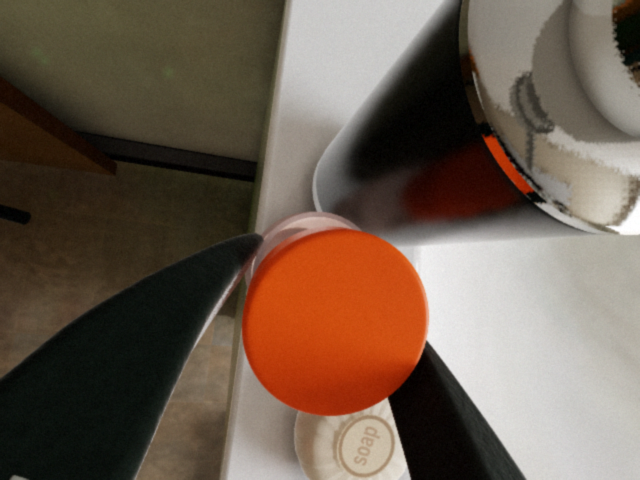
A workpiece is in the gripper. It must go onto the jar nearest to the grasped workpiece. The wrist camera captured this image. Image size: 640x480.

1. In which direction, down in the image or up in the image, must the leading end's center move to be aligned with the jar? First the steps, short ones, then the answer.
Leading end at (329, 308), jar at (319, 276)
Gap along the axis ≈ 16.1 mm
Pushed straight on, it lands at (318, 301)
Its miss has a component of 24.9 px down in the image
Scale that way ≈ 2.63 px/mm
Offset = 24.9 / 2.63 = 9.5 mm
=> Up
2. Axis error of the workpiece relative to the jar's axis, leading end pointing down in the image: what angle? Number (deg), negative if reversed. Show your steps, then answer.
Leading end at (329, 308)
10 mm back along its center line: (335, 317)
If it were straight, that would be at (337, 313)
The difference has a component of 4.6 px down in the image
At about 3.31 px/mm, that's 4.6 / 3.31 = 1.4 mm
Its rear end leans asin(1.4 / 10) = 8° that way, so its leading end points up in the image
=> -8
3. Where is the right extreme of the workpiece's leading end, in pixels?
(406, 307)
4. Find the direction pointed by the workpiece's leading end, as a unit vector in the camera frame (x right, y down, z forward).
[-0.16, -0.09, 0.98]
